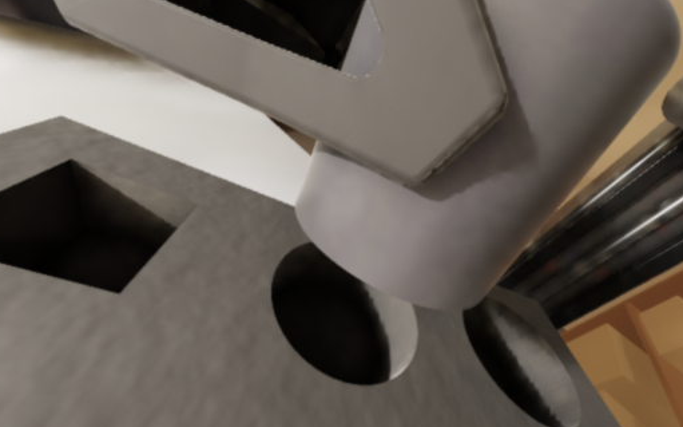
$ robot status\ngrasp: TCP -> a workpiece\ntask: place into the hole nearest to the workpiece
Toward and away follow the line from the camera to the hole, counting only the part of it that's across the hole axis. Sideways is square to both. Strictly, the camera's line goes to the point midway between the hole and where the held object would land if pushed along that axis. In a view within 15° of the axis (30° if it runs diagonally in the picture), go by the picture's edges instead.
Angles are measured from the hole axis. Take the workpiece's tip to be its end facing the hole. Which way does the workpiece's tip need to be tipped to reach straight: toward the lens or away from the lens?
Away from the lens, by 8°.
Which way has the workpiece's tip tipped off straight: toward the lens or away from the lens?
Toward the lens, by 8°.
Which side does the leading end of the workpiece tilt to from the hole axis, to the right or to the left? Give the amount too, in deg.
8 degrees right
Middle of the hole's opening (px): (350, 298)
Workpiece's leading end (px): (390, 234)
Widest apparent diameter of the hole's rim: 165 px
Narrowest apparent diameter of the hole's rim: 122 px
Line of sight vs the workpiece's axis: 68 degrees
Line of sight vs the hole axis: 44 degrees
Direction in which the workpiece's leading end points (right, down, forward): [-0.37, 0.82, 0.43]
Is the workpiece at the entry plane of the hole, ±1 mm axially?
No
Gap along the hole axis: 31.5 mm
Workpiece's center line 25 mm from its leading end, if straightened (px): (449, 154)
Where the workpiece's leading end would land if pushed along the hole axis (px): (342, 297)
